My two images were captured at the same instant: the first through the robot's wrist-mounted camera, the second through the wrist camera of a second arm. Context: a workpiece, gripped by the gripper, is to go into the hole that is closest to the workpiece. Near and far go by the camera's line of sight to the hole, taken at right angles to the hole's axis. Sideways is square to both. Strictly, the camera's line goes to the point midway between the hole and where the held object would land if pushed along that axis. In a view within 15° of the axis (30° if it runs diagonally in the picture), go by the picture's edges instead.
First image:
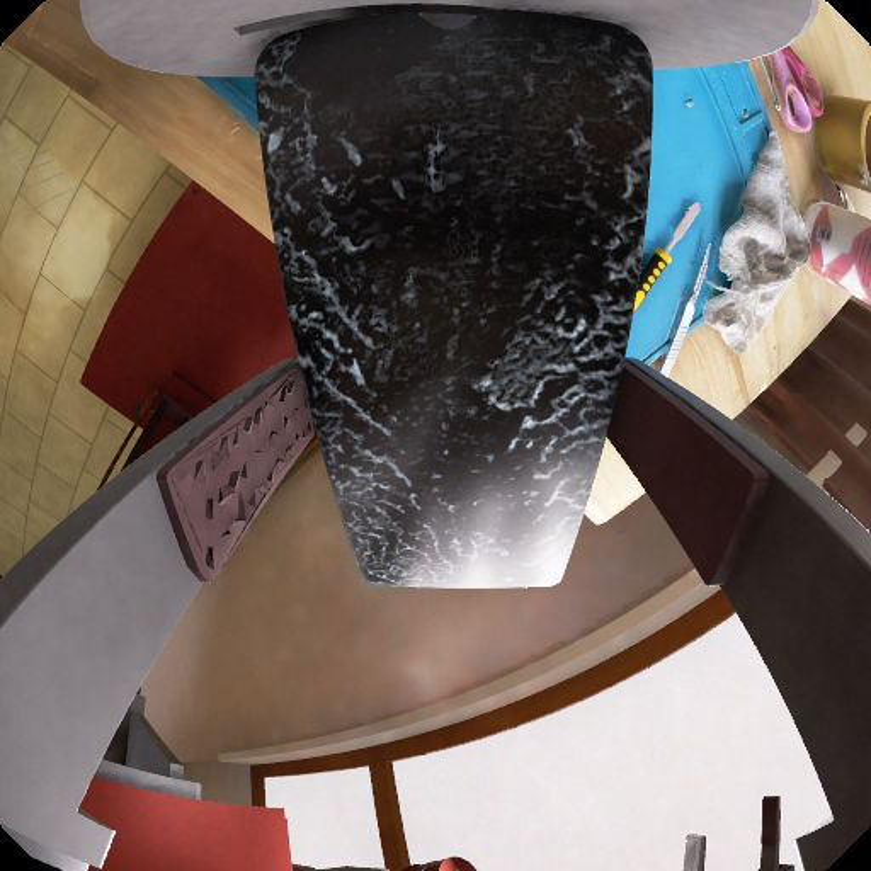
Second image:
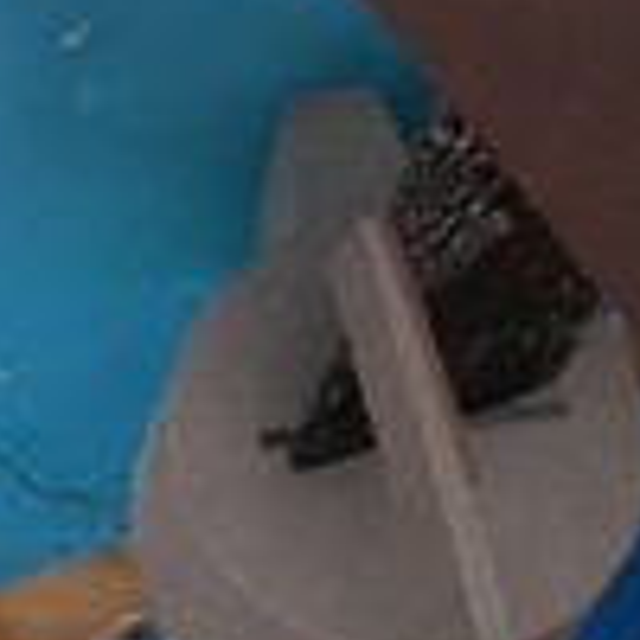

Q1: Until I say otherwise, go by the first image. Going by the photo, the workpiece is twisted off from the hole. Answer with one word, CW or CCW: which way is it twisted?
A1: CCW
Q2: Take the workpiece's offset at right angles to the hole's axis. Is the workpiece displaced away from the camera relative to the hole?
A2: No
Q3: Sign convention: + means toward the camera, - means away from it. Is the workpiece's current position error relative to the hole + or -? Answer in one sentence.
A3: The error is +.
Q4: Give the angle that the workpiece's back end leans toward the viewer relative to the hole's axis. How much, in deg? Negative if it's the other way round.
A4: 1
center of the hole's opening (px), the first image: (451, 9)
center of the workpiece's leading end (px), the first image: (450, 10)
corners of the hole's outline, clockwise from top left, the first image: (232, 28), (639, 39), (625, 43), (240, 35)
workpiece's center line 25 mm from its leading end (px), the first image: (456, 131)
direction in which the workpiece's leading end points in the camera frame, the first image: [-0.04, -0.79, -0.61]
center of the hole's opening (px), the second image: (416, 425)
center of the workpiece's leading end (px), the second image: (421, 429)
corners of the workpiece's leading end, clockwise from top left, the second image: (292, 467), (540, 383), (544, 390), (295, 475)
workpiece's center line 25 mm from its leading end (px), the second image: (453, 366)
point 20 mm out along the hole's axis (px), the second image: (440, 373)
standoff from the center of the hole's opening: 0.0011 m
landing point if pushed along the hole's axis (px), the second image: (420, 432)
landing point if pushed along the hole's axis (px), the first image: (450, 5)
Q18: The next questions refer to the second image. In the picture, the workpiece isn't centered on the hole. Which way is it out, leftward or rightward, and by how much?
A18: Rightward, 1.6 mm
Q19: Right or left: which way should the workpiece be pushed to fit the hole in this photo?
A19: It should be pushed to the left.
